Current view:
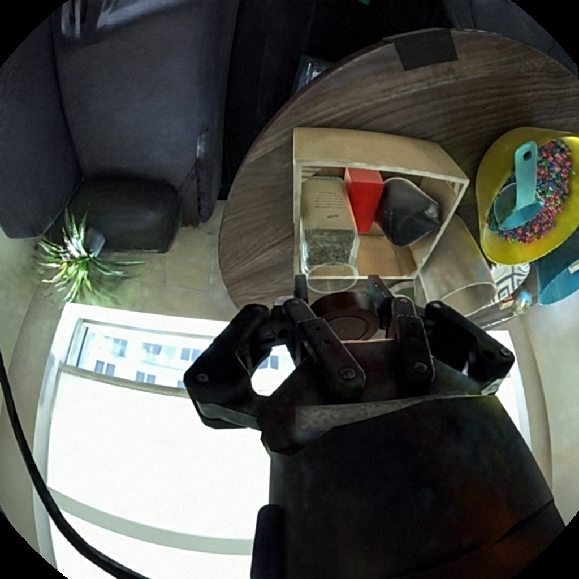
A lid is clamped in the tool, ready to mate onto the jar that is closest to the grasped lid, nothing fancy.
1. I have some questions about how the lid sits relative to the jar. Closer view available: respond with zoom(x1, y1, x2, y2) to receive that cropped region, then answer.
zoom(270, 220, 410, 360)
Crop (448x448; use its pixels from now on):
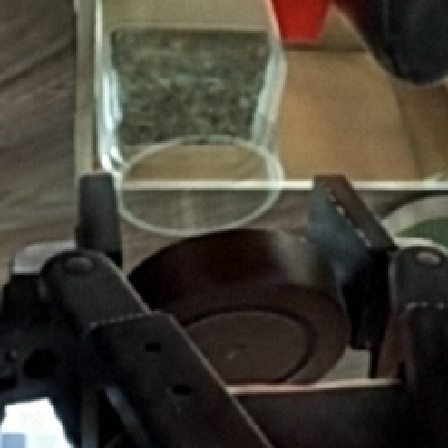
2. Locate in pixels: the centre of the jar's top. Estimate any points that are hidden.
[197, 189]
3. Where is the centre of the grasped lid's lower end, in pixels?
[227, 303]
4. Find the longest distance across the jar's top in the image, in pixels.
173
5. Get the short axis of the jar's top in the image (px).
99
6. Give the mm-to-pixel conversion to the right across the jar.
4.5
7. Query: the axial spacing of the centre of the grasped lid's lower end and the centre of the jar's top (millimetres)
30.8
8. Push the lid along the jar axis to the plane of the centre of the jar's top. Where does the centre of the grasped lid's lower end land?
[211, 175]
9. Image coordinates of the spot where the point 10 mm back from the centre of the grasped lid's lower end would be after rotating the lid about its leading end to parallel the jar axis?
[232, 350]
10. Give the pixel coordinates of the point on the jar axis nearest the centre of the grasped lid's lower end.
[211, 315]
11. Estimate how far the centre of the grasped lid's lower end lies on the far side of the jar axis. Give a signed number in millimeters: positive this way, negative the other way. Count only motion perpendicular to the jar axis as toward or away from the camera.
-4.5
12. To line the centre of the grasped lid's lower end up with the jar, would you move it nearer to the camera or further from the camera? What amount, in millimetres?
4.5 mm further
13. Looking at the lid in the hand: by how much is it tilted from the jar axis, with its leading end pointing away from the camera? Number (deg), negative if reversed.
10
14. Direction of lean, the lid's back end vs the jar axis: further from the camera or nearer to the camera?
Nearer
